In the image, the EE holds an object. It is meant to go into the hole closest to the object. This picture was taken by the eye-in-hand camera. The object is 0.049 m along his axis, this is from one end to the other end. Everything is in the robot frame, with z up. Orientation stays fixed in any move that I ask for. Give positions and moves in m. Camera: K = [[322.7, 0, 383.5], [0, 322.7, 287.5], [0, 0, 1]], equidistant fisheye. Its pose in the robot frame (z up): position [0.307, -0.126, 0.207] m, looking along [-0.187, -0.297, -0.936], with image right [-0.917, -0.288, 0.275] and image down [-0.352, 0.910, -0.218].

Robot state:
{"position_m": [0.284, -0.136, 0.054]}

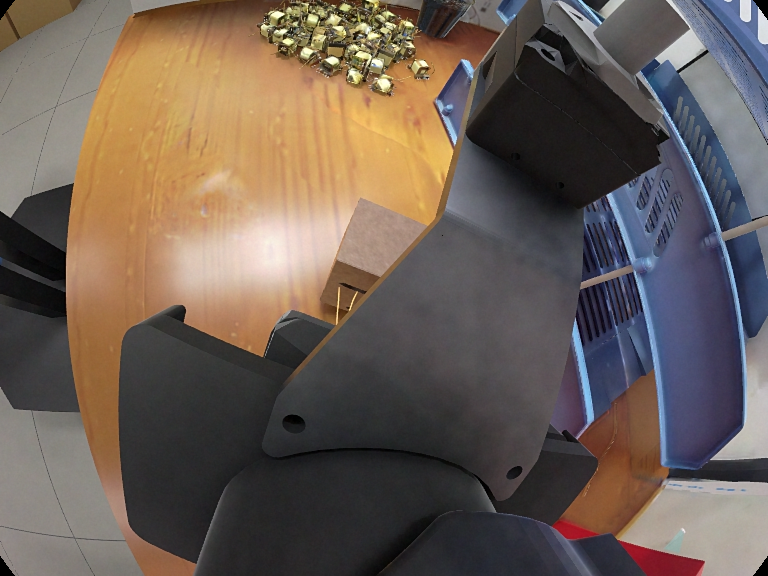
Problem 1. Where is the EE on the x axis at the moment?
0.284
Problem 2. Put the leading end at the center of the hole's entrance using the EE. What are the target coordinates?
[0.284, -0.137, 0.053]
